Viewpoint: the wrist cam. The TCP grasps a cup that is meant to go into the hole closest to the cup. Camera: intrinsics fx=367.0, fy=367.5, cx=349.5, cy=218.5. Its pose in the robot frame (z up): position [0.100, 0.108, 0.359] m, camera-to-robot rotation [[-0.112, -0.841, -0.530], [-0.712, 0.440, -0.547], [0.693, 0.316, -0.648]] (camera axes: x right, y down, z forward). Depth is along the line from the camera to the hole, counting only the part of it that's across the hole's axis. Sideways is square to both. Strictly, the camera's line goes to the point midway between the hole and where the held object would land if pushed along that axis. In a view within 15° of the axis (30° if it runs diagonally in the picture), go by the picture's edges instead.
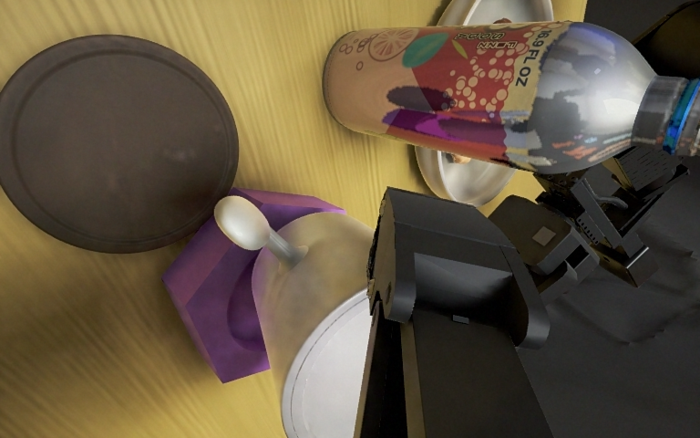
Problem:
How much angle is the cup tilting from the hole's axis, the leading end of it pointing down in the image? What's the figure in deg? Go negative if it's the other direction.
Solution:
-13

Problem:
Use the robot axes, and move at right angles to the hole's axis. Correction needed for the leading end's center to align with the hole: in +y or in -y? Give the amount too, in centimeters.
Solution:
1.47 cm +y

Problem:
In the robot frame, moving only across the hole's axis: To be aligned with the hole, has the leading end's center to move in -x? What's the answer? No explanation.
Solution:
Yes

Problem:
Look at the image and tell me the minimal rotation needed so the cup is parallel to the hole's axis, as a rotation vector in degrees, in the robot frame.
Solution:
[20, -9, 0]

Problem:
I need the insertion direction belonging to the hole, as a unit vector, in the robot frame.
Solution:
[0.00, 0.00, -1.00]

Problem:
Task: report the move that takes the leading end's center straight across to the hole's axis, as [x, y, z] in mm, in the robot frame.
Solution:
[-14.3, 14.7, 0.0]

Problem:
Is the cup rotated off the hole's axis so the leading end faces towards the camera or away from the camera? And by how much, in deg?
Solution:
18° away

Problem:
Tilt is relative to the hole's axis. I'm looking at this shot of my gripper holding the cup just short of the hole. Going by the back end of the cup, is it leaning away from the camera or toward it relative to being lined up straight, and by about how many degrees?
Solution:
Toward the camera, 18°
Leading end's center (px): (318, 272)
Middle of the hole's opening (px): (288, 292)
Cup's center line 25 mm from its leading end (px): (333, 293)
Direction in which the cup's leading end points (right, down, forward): [-0.39, -0.32, 0.87]
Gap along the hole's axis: 1.50 cm
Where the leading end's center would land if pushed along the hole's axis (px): (303, 262)
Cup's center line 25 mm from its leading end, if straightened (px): (347, 291)
